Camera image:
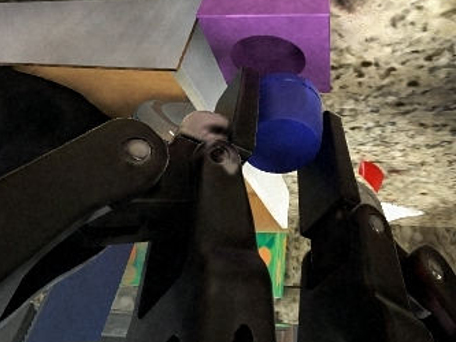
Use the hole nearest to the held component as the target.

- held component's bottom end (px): (280, 103)
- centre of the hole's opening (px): (268, 60)
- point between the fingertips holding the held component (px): (279, 109)
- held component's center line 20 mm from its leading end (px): (280, 144)
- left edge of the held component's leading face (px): (239, 100)
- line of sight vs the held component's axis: 40 degrees
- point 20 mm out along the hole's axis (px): (261, 101)
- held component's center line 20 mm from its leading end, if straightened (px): (274, 155)
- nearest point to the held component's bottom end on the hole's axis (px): (261, 100)
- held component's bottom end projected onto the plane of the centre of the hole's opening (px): (285, 63)

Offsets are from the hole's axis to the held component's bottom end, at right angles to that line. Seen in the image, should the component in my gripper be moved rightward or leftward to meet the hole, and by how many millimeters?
Leftward, 8 mm

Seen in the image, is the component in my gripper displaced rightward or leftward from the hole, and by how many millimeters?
Rightward, 8 mm

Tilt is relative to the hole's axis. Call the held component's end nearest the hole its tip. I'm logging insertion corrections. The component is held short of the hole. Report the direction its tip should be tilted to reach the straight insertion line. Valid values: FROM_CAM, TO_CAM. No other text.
TO_CAM

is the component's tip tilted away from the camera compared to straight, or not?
yes
